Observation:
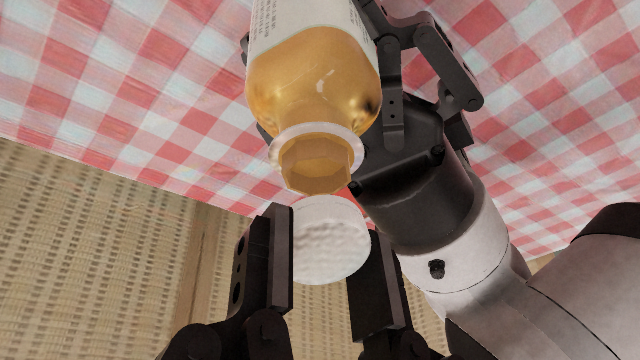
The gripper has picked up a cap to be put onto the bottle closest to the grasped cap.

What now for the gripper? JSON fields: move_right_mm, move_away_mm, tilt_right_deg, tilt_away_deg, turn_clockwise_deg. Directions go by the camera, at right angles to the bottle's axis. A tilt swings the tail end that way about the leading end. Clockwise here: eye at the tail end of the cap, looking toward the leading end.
{"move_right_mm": -0.1, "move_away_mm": -0.3, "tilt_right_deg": -9, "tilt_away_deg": 16, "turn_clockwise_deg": 0}

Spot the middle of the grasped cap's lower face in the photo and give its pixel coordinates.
(318, 229)

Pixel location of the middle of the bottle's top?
(316, 177)

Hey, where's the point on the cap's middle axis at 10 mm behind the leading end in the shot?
(323, 249)

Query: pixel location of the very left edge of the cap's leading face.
(272, 236)

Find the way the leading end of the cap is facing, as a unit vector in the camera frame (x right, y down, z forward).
[-0.17, -0.61, 0.77]

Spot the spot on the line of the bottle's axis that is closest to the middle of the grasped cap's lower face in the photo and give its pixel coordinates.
(318, 229)

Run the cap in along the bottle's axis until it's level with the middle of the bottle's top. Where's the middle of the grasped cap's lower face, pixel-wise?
(317, 178)
